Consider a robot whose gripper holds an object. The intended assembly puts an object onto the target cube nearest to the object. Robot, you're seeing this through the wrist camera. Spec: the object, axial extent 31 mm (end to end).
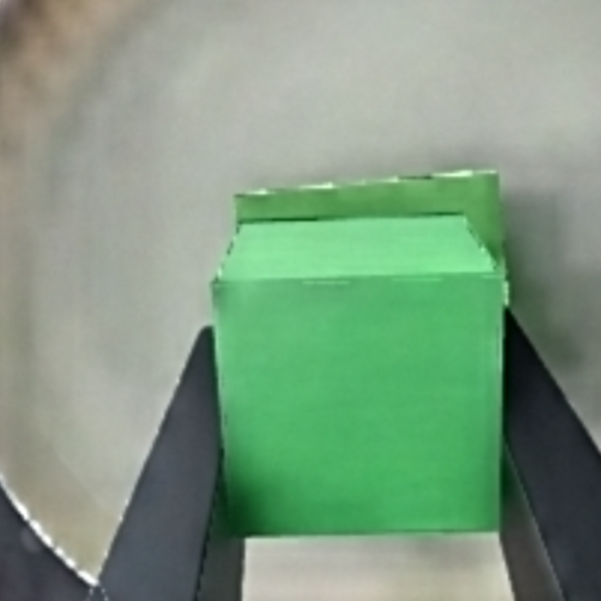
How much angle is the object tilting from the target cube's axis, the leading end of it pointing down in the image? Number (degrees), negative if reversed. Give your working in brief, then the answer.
Leading end at [353, 321]
30 mm back along its center line: [361, 407]
If it were straight, that would be at [353, 363]
The difference has a component of 45.1 px down in the image
At about 8.95 px/mm, that's 45.1 / 8.95 = 5.0 mm
Its tail end leans asin(5.0 / 30) = 10° that way, so its leading end points up in the image
Final answer: -10
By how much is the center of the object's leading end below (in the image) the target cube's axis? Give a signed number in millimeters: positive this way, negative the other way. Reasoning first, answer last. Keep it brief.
Leading end at [353, 321], target cube at [375, 315]
Gap along the axis ≈ 40.7 mm
Pushed straight on, it lands at [352, 287]
Its miss has a component of 27.1 px up in the image
Scale that way ≈ 5.29 px/mm
Offset = 27.1 / 5.29 = 5.1 mm
Final answer: -5.1
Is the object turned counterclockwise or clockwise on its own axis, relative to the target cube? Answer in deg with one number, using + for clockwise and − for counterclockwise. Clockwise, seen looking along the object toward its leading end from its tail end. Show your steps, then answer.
Across its leading end, its midline runs from [244, 324] to [462, 317]
Matched to the target cube, that would run from [245, 330] to [462, 312]
So it's rolled about 3° clockwise
Final answer: +3
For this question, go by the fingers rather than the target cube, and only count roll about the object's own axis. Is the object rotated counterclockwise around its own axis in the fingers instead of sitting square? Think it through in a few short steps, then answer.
Across its leading end, its midline runs from [244, 324] to [462, 317]
Square in the fingers, that would run from [245, 330] to [462, 312]
So it's rolled about 3° clockwise
Final answer: No
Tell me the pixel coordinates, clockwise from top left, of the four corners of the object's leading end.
[237, 219], [463, 210], [462, 417], [250, 423]
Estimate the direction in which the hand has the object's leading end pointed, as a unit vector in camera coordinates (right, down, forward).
[0.03, -0.27, 0.96]
